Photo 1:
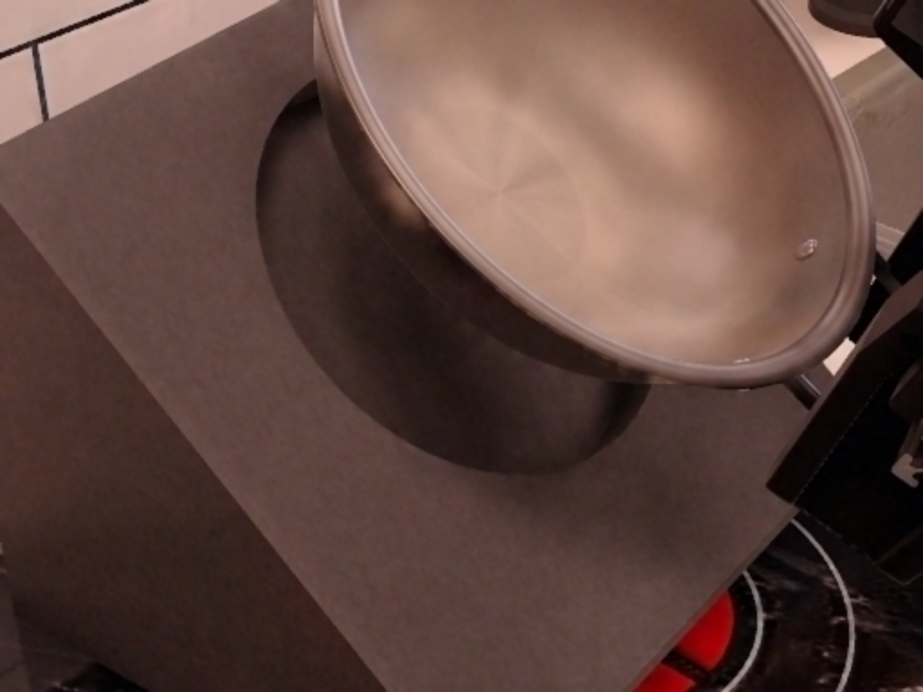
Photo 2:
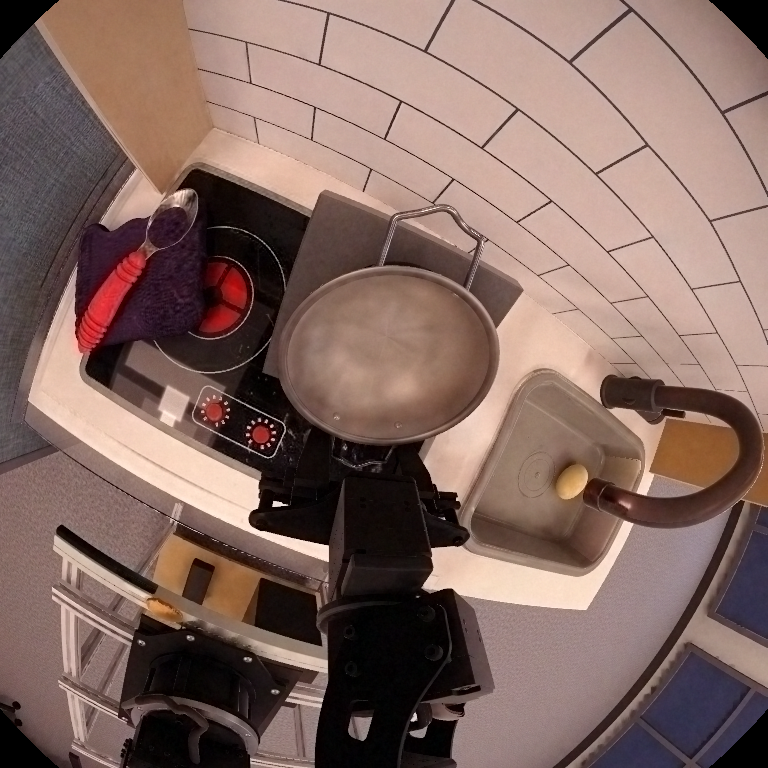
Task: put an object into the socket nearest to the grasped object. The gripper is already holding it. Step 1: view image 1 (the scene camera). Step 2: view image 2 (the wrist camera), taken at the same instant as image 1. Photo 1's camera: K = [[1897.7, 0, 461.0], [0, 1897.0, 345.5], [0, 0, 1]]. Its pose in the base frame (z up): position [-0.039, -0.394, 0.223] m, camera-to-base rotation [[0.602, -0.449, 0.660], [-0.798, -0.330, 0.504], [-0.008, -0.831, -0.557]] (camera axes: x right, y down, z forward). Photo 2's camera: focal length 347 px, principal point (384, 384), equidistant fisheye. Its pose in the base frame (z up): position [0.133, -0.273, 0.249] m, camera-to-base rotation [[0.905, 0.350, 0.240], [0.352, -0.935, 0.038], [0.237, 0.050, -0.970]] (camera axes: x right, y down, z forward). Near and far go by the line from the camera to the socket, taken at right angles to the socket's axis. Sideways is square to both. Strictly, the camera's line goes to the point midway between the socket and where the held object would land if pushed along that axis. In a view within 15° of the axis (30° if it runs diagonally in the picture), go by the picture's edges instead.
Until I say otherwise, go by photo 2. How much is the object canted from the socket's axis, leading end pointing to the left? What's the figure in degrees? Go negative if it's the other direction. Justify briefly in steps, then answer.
Leading end at (386, 335)
30 mm back along its center line: (389, 372)
If it were straight, that would be at (383, 371)
The difference has a component of 5.9 px to the right
At about 2.29 px/mm, that's 5.9 / 2.29 = 2.6 mm
Its tail end leans asin(2.6 / 30) = 5° that way, so its leading end points to the left
Answer: 5
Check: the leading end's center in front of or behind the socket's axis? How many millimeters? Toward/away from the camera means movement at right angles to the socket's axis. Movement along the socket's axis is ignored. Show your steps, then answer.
Photo 2: leading end at (386, 335), socket at (395, 325)
Photo 1: leading end at (496, 194), socket at (469, 255)
Let g be the gap along the axis, d the offset away from photo 2's camera, and s the offset to the right in photo 2
s ≈ -4.3 mm
In photo 2 it looks 5.0 mm out along the axis: 0.5 g + 0.86 d + 0.02 s = 5.0
In photo 1 it looks -4.2 mm across the axis (down is positive): 0.95 d - 0.31 s = -4.2
Solving: g = 20.2 mm, d = -5.8 mm
Answer: in front, 5.8 mm
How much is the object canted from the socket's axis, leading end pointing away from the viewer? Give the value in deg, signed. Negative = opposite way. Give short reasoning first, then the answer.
If it were straight, the object would be seen about 32° from end-on
It's seen about 33° from end-on
Its tail end leans 33 - 32 = 1° away from the viewer, so its leading end points toward the viewer
Answer: -1
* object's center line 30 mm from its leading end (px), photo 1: (612, 83)
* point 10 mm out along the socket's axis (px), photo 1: (501, 227)
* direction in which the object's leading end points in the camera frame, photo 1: [-0.54, 0.48, 0.69]
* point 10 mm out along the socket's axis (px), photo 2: (394, 335)
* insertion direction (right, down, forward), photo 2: [0.05, -0.64, 0.77]
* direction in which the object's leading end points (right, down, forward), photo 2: [-0.04, -0.65, 0.76]
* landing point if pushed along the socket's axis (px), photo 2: (387, 316)
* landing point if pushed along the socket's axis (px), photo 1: (432, 254)
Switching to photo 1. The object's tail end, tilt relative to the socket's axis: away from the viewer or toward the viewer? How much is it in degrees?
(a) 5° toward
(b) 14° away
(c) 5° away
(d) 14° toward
c
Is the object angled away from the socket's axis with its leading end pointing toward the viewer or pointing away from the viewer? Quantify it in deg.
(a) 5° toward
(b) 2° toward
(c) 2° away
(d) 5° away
a
